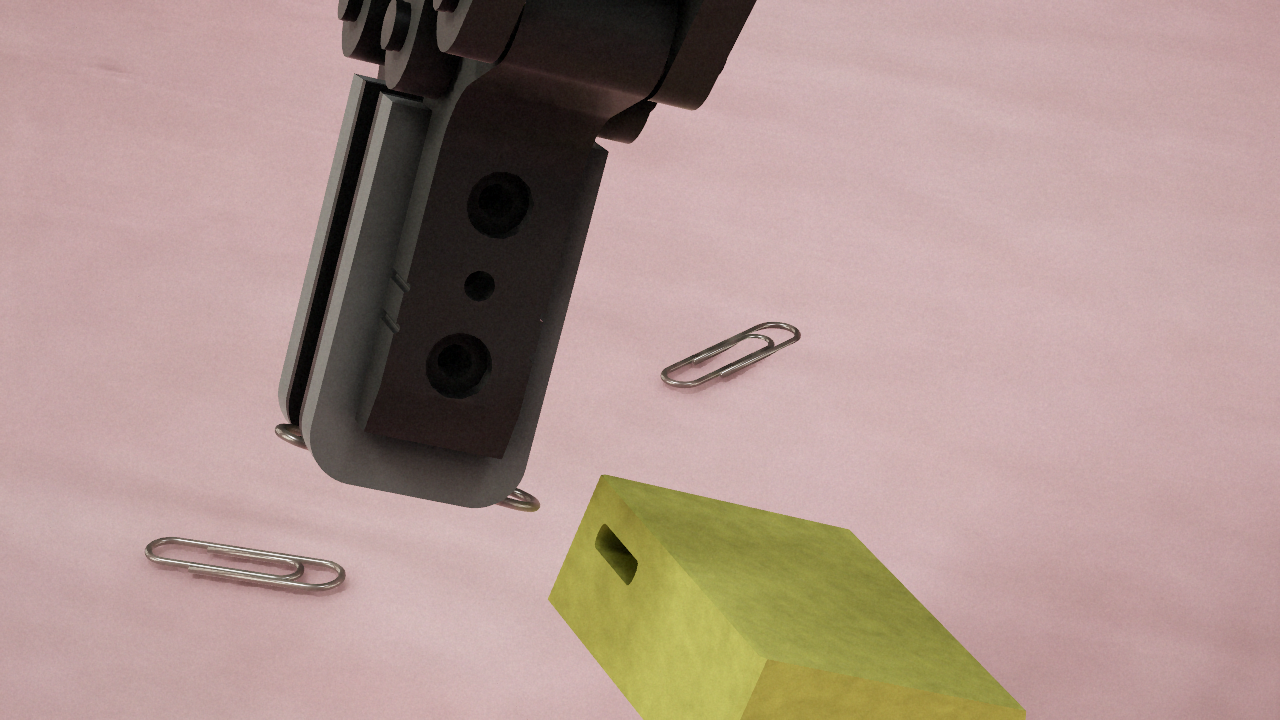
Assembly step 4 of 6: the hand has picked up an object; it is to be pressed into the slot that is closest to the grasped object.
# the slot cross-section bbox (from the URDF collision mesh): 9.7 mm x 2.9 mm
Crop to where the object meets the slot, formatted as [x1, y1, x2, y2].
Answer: [460, 410, 670, 620]
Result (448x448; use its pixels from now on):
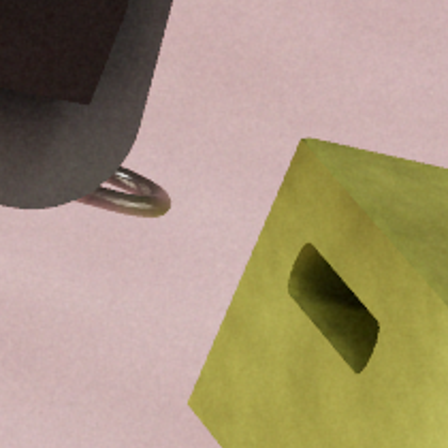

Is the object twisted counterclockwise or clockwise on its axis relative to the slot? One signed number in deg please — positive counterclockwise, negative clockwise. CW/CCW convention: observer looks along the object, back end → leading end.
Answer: +9

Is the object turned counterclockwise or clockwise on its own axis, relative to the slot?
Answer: counterclockwise

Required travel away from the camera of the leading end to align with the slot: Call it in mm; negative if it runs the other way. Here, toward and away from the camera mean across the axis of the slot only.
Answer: -1.4

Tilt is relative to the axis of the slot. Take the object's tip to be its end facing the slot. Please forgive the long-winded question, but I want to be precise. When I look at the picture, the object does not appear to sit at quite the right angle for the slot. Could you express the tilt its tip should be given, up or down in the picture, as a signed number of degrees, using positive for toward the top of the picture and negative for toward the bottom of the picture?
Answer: +3°

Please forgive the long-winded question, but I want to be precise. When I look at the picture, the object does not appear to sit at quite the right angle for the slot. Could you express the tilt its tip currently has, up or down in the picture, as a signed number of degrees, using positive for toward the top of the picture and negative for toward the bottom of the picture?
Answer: -3°

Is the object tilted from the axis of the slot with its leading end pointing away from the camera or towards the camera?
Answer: towards

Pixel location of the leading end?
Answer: [169, 202]

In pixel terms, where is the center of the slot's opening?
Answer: [333, 307]

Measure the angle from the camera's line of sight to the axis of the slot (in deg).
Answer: 59

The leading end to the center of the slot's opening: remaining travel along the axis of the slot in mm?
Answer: 9.3 mm

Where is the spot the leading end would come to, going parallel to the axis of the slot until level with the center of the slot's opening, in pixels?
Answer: [333, 237]

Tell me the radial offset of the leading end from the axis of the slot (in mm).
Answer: 3.6
